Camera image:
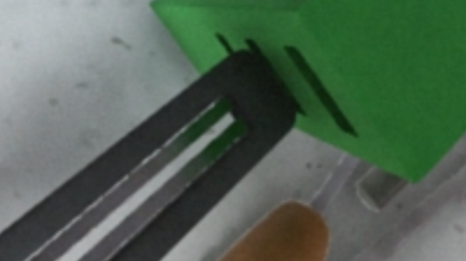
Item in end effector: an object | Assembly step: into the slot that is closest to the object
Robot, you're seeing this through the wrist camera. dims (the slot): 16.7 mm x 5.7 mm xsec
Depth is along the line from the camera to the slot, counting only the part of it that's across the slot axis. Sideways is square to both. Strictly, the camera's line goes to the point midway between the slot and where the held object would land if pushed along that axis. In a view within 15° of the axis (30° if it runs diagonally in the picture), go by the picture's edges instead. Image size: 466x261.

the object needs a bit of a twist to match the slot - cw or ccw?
cw

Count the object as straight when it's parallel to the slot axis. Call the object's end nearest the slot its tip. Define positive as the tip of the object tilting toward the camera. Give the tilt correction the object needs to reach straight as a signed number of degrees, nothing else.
22

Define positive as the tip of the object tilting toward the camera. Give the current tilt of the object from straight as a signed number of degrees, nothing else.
-22

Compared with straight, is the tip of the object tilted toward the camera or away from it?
The tip is tilted 22° away from the camera.
